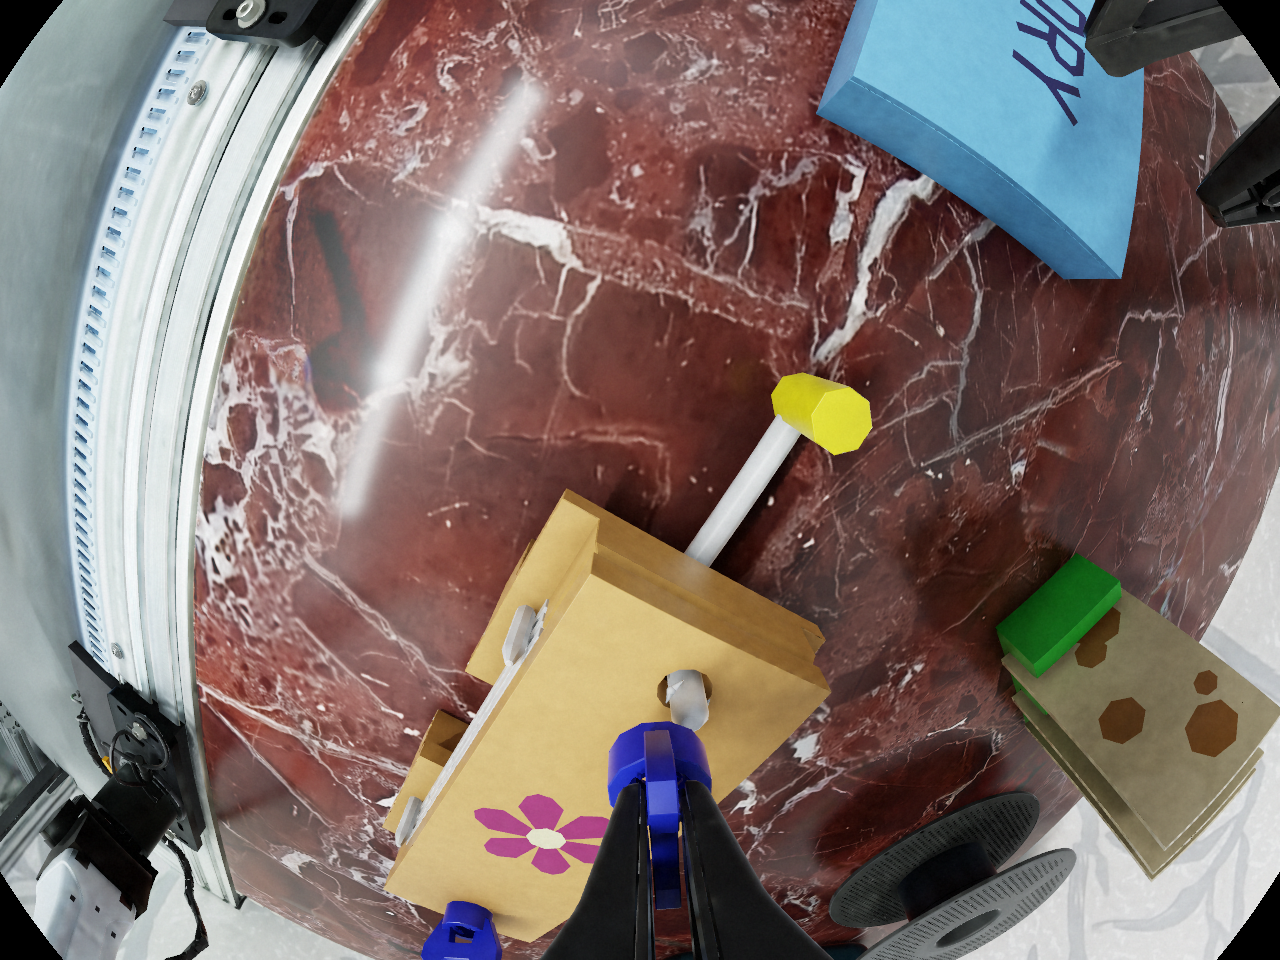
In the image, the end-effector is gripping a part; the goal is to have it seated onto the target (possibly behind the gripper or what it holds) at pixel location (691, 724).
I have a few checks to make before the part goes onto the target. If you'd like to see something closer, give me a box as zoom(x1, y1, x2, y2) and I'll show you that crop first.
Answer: zoom(540, 660, 780, 900)
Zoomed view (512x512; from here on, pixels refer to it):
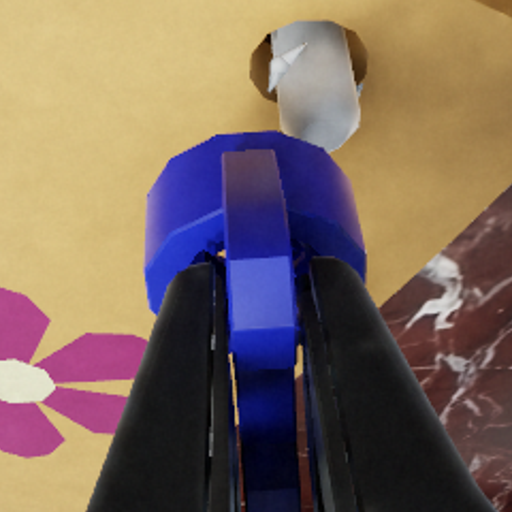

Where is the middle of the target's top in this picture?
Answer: (323, 138)

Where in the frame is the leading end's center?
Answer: (249, 206)

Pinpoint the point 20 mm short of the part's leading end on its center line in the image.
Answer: (261, 343)

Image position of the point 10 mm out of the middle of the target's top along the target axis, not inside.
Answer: (332, 201)

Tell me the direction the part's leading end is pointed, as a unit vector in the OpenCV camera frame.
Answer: [-0.02, -0.18, 0.98]

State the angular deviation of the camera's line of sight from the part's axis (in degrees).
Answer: 41

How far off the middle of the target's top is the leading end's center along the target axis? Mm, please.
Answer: 10 mm

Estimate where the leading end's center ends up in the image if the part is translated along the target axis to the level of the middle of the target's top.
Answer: (245, 141)

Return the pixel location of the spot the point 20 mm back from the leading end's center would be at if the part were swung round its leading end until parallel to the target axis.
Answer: (259, 357)

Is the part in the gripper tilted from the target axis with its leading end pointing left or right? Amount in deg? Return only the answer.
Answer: 1° left

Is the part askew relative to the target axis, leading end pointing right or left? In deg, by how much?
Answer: 1° left

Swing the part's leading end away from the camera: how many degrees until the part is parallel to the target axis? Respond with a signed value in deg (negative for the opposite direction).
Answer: -6

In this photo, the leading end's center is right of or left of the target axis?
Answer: Left

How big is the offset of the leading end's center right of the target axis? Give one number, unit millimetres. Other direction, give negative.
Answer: -9

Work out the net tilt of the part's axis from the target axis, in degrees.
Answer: 6
